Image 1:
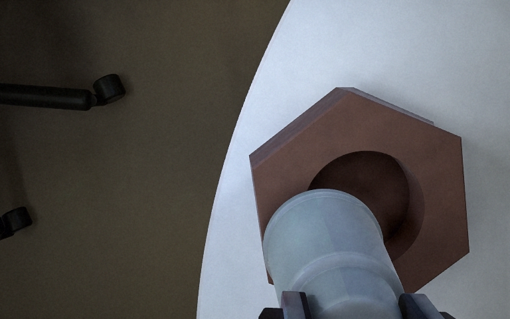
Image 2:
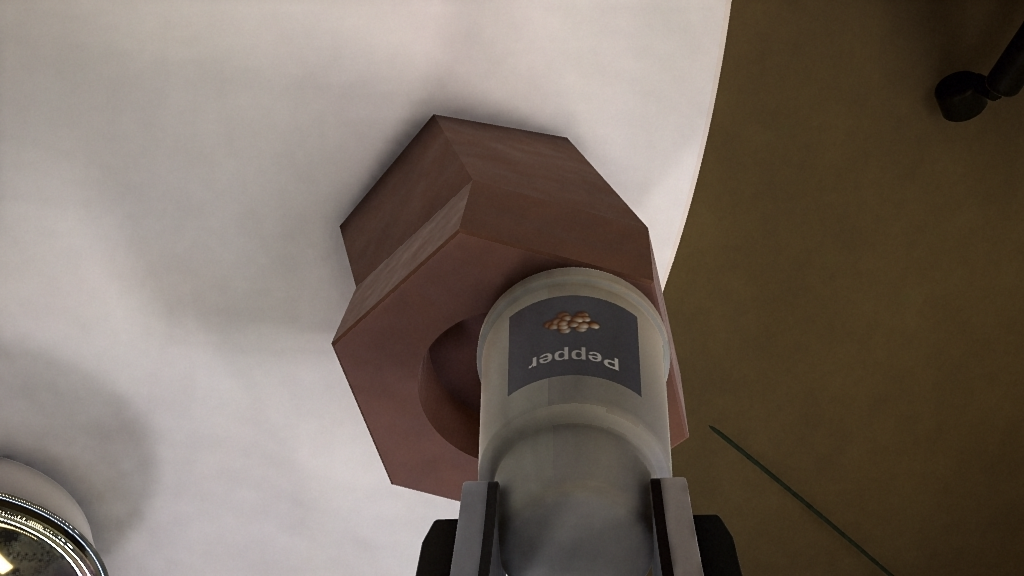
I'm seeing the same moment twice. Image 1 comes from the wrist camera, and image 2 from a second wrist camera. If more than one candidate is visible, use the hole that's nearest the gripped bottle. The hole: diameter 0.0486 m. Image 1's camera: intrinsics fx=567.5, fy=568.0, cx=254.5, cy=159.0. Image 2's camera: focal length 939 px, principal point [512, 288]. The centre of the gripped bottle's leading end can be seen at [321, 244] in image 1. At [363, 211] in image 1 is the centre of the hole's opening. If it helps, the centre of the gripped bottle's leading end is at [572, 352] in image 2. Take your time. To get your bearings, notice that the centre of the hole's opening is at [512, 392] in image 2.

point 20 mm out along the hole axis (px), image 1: [377, 226]
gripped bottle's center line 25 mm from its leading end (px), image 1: [331, 272]
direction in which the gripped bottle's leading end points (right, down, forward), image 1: [-0.02, -0.24, 0.97]
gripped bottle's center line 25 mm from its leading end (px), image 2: [573, 408]
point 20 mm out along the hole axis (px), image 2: [505, 442]
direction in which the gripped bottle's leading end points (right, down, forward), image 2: [0.05, -0.44, 0.90]
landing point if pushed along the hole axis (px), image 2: [572, 347]
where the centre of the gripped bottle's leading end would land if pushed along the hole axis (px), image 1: [320, 242]
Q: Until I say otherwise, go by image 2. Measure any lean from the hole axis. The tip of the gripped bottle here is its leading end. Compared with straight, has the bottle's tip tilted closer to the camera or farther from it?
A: Farther from the camera.
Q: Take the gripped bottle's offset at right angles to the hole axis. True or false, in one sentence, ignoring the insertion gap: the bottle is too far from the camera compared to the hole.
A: False, it is not too far from the camera.
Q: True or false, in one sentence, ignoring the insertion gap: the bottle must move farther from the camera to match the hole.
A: True, it must move farther from the camera.
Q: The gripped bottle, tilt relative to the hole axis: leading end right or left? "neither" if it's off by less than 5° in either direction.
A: neither
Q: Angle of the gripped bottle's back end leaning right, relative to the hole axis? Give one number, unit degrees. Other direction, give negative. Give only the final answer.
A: 1
